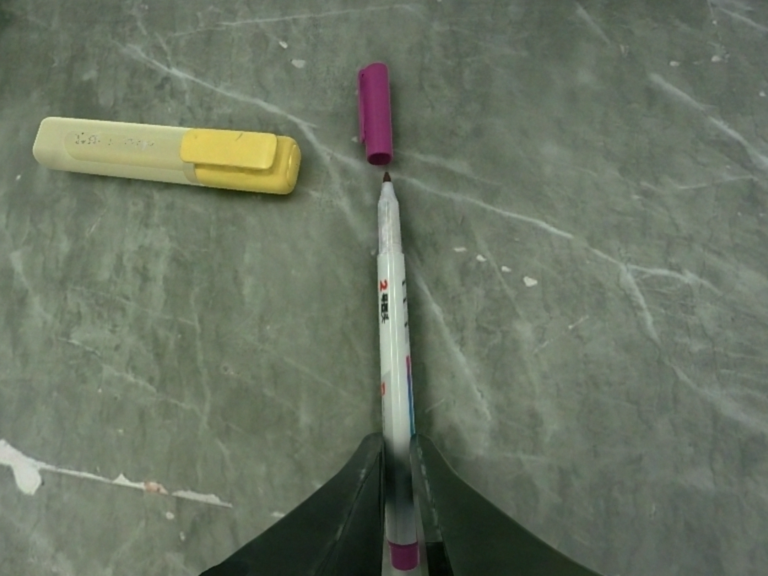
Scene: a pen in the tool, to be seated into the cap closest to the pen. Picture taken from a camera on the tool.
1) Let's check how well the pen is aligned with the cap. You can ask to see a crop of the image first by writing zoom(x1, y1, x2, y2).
zoom(330, 130, 480, 280)
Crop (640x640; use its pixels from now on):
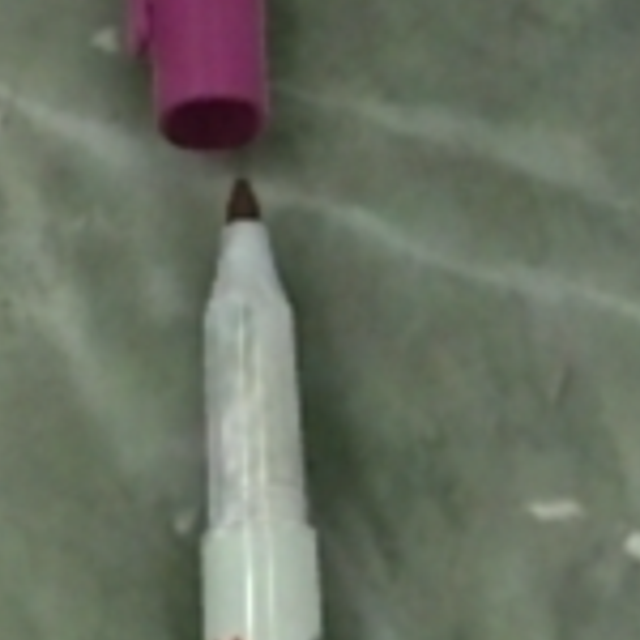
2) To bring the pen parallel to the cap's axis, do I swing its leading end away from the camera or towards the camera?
Towards
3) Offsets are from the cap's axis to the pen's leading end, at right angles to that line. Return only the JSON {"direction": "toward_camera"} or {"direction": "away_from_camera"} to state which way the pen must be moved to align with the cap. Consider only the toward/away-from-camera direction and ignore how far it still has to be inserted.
{"direction": "away_from_camera"}
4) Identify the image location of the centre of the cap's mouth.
[212, 125]
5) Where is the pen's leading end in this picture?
[241, 178]
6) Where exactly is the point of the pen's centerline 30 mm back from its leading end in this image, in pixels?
[255, 482]
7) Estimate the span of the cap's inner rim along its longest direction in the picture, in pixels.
95 px
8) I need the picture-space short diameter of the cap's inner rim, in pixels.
51 px
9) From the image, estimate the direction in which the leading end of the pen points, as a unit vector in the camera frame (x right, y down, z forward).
[-0.04, -0.98, 0.22]
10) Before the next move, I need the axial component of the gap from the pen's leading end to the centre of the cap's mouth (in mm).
8 mm
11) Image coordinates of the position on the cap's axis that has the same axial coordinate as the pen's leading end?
[217, 203]
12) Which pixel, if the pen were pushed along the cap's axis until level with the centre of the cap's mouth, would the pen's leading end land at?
[236, 98]
